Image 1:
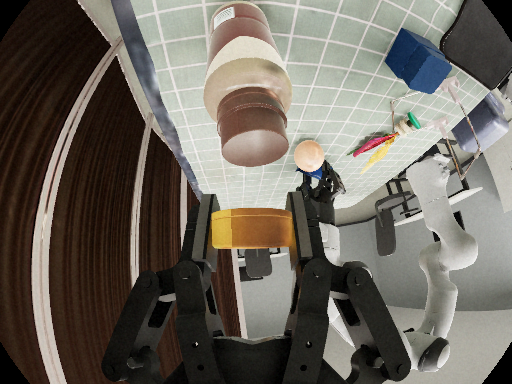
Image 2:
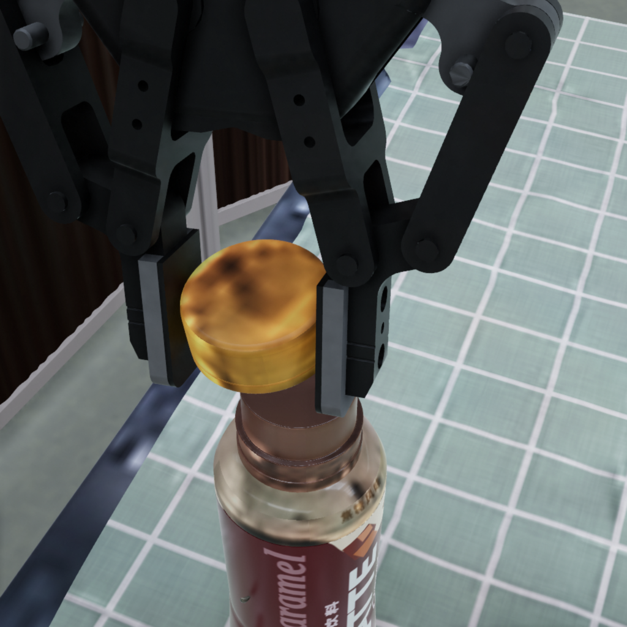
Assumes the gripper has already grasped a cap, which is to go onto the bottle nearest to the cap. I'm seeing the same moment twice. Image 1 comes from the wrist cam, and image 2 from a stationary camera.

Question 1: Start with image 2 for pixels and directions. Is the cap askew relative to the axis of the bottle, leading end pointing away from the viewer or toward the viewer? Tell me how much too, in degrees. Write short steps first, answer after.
Leading end at [264, 333]
10 mm back along its center line: [259, 308]
If it were straight, that would be at [264, 306]
The difference has a component of 1.8 px toward the viewer
At about 2.74 px/mm, that's 1.8 / 2.74 = 0.7 mm
Its tail end leans asin(0.7 / 10) = 4° that way, so its leading end points away from the viewer
Answer: away, 4°

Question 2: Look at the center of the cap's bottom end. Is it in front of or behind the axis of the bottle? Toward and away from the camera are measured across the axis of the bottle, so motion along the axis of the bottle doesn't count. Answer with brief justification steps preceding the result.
Image 2: leading end at [264, 333], bottle at [298, 381]
Image 1: leading end at [251, 214], bottle at [255, 151]
Let g be the gap along the axis, d the offset away from image 2's camera, and s the offset to the right in image 2
s ≈ -9.1 mm
In image 2 it looks 12.7 mm out along the axis: 0.66 g + 0.75 d + 0.02 s = 12.7
In image 1 it looks 30.8 mm out along the axis: 0.84 g - 0.52 d - 0.15 s = 30.8
Solving: g = 29.6 mm, d = -8.8 mm
Answer: in front

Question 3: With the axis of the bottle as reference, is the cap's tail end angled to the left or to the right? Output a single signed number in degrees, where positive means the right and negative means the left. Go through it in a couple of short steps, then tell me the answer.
Leading end at [264, 333]
10 mm back along its center line: [259, 308]
If it were straight, that would be at [264, 306]
The difference has a component of 5.0 px to the left
At about 3.92 px/mm, that's 5.0 / 3.92 = 1.3 mm
Its tail end leans asin(1.3 / 10) = 7° that way, so its leading end points to the right
Answer: -7
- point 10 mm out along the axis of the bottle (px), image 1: [258, 168]
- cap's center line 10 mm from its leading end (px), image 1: [252, 234]
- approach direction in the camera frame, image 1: [-0.12, -0.92, 0.36]
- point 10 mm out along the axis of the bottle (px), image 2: [298, 358]
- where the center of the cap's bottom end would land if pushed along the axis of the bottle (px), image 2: [267, 405]
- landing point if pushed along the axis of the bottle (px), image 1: [245, 163]

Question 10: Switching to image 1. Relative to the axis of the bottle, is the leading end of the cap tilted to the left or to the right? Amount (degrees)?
right, 6°
